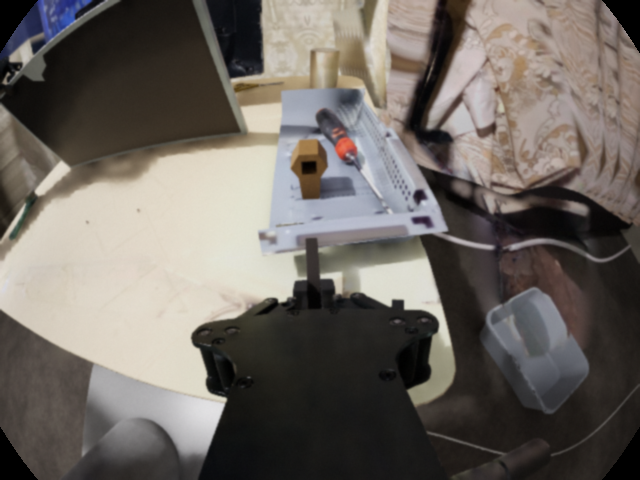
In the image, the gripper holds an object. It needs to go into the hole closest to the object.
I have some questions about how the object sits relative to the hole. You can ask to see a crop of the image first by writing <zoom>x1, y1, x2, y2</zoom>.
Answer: <zoom>250, 130, 410, 290</zoom>
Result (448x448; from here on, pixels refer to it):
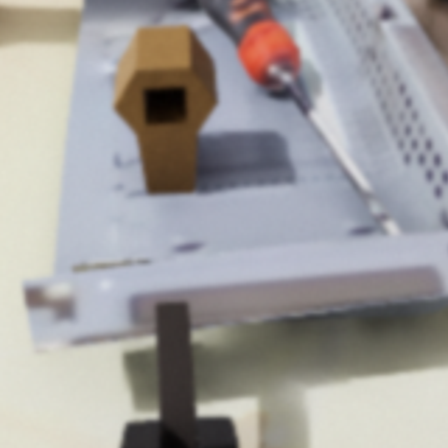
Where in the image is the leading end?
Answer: (172, 311)
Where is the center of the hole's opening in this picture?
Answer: (165, 106)
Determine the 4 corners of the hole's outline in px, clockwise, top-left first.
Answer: (142, 89), (185, 87), (187, 123), (145, 125)
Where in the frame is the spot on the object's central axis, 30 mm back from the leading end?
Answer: (177, 431)
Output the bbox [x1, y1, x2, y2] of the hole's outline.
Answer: [142, 87, 187, 125]
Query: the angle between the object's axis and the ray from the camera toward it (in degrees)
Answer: 60.4°
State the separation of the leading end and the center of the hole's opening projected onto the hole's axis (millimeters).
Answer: 81.0 mm
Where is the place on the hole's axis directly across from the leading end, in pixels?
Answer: (165, 306)
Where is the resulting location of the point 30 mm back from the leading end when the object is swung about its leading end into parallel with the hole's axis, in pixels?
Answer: (174, 421)
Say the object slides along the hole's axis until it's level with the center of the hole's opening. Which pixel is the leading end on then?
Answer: (171, 110)
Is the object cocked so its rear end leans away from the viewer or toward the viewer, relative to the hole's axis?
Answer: Away
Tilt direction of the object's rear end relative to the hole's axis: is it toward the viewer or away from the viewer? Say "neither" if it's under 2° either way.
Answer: Away
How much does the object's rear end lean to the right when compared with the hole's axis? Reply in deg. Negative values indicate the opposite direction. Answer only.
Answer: +1.3
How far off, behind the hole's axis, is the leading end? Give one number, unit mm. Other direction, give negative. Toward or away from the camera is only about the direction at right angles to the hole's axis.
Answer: +1.8
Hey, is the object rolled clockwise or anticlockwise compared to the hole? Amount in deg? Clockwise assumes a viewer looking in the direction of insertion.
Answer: Unclear from this view: probably between 22.0° clockwise and 7.0° anticlockwise. A closer look or another angle would help.
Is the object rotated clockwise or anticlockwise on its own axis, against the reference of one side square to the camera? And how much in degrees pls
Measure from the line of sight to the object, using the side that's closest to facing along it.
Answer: Can't tell exactly from this view: probably between 6.0° clockwise and 23.0° anticlockwise. I'd look again from closer, or from another side.
